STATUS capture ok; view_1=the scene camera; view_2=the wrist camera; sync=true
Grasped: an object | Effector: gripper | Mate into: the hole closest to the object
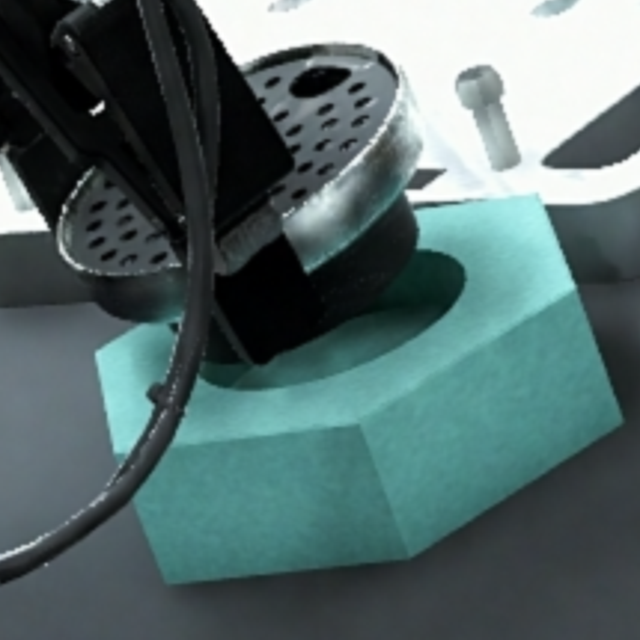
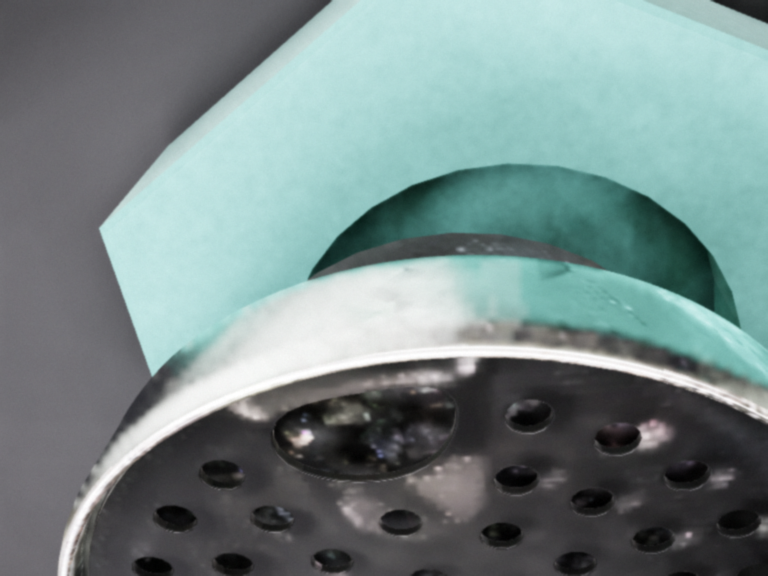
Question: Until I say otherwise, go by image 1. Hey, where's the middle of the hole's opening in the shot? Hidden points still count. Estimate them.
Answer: (328, 319)
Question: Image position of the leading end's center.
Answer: (299, 282)
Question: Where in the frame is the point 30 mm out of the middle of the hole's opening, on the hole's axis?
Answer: (286, 205)
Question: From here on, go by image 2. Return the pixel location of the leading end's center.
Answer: (460, 409)
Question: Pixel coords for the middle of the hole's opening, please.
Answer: (510, 372)
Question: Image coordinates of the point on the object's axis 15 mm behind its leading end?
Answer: (462, 491)
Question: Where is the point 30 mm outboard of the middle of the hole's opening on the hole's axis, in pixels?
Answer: (523, 510)
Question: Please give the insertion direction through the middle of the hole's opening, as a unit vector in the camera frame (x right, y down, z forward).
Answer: [0.07, -0.47, 0.88]
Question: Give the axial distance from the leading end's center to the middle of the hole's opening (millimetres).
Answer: 8.4
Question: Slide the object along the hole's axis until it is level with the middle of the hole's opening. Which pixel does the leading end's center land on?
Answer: (459, 376)
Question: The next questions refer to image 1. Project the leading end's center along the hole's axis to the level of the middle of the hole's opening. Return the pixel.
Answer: (311, 313)
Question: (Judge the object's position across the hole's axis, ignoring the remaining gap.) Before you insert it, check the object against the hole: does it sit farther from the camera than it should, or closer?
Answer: Farther
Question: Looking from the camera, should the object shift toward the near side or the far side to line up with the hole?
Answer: Near side
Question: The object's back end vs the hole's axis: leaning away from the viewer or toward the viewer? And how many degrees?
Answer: 4° toward
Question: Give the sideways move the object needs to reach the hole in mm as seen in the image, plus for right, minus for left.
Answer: +3.3 mm
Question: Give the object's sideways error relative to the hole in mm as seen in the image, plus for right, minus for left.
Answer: -3.3 mm
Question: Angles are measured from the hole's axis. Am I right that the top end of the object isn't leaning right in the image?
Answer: Yes
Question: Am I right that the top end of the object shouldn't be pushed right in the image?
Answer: No
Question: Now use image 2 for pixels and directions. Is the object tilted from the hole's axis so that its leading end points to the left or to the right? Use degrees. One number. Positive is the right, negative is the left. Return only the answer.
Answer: 0
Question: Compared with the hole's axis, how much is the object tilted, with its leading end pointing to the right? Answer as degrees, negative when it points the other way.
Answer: 0
